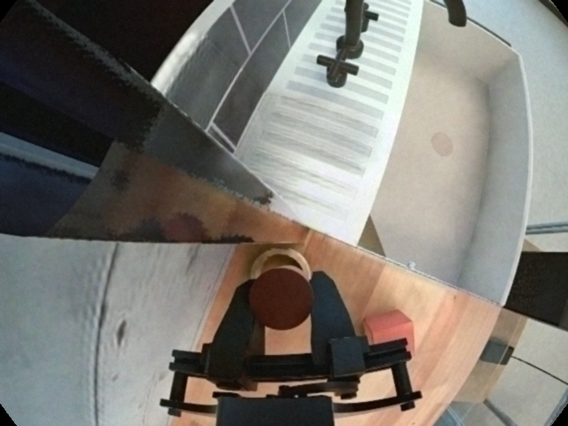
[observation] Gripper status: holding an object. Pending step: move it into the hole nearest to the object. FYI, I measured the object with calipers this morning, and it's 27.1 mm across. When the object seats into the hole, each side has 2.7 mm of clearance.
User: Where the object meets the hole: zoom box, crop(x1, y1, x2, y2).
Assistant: crop(220, 230, 330, 340)
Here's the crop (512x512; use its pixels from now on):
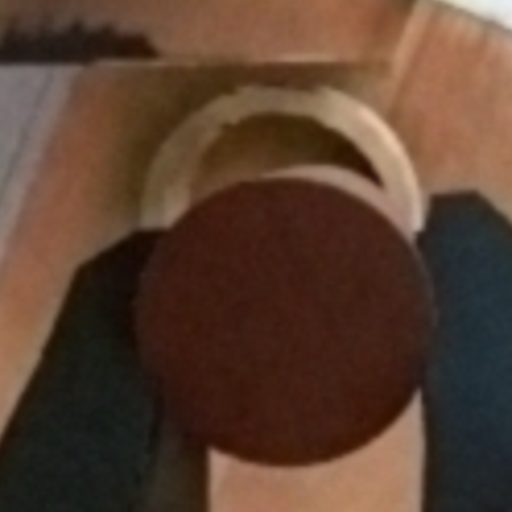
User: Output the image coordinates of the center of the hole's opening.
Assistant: (275, 226)
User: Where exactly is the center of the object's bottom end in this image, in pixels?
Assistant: (315, 264)
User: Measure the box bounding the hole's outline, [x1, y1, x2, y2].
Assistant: [164, 113, 388, 334]
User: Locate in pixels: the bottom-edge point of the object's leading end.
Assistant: (314, 361)
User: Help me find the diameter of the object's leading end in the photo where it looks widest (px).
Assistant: 201 px
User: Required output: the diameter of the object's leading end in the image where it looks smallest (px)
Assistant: 195 px
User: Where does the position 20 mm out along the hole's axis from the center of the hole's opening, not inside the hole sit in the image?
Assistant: (251, 252)
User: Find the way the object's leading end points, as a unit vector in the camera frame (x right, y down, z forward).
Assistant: [0.07, 0.20, 0.98]
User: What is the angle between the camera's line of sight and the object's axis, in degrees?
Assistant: 7 degrees
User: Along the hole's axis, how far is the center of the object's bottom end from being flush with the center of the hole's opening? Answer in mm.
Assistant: Hard to tell when looking along the axis: about 0 to 13 mm. A look from the side would help.
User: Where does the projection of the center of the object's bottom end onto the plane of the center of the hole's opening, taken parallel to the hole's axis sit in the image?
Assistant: (323, 250)
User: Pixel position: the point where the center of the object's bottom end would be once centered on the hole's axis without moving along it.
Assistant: (264, 238)
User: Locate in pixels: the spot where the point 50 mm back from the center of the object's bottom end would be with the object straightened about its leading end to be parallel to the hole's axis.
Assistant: (251, 374)
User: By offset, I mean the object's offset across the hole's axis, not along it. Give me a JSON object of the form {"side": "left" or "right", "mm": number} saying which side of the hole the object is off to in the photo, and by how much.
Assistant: {"side": "right", "mm": 6.9}
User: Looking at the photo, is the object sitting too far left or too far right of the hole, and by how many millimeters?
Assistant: Too far right, 6.9 mm
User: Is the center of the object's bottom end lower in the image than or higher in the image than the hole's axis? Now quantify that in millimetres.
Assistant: lower, 3.5 mm
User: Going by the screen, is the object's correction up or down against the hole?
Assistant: The correction is up on the screen.
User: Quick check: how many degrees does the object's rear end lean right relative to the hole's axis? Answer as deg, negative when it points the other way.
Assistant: 3
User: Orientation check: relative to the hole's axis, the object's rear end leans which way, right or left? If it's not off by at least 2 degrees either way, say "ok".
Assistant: right
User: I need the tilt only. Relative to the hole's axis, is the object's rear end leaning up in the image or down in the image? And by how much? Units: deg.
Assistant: up, 6 degrees
